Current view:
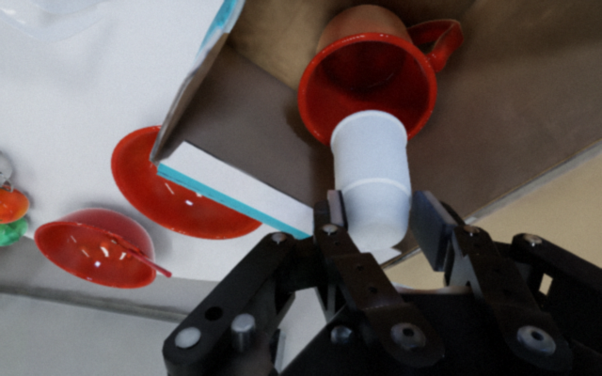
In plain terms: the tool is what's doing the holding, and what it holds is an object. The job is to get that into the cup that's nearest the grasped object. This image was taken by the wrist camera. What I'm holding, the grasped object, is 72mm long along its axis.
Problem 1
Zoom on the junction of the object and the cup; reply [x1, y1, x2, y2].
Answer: [170, 0, 460, 290]
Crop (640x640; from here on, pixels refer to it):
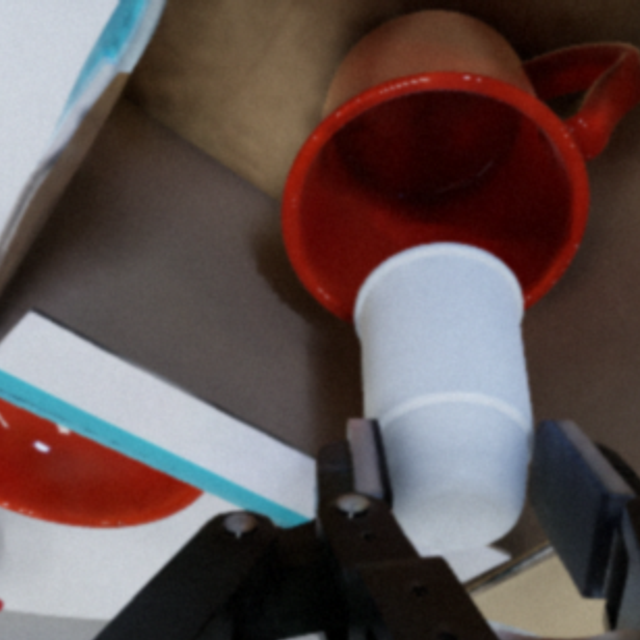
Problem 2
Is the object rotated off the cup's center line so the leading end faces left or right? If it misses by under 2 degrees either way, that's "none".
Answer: none
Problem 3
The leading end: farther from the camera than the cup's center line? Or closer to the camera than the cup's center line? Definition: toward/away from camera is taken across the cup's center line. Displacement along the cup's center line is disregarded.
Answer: farther
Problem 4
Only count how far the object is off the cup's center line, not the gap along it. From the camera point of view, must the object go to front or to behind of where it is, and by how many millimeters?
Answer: To front, 7.2 mm
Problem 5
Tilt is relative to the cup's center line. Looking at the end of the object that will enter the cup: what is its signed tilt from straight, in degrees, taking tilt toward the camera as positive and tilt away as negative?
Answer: 1.5°
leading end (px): (436, 309)
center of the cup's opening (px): (430, 227)
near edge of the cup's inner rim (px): (423, 90)
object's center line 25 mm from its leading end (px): (441, 371)
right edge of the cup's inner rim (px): (575, 214)
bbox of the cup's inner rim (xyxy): [293, 89, 574, 334]
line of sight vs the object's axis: 38.9 degrees
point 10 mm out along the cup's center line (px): (431, 246)
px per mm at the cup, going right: 3.4
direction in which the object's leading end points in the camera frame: [0.08, -0.73, 0.68]
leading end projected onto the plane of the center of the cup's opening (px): (433, 248)
